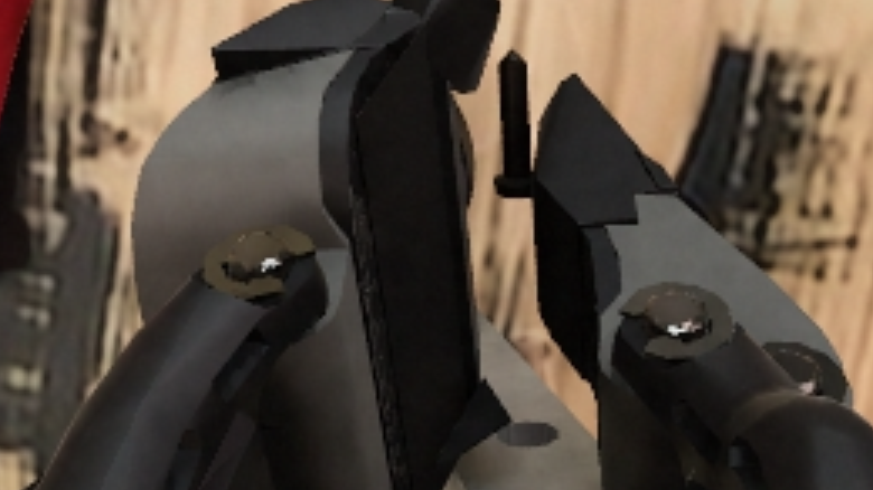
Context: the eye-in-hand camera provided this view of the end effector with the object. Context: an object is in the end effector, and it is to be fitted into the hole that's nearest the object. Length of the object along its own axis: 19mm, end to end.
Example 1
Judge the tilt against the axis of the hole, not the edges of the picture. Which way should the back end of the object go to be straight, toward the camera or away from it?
Away from the camera, by 9.0°.

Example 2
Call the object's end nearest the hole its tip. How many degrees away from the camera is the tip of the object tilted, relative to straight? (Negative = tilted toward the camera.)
9.0°
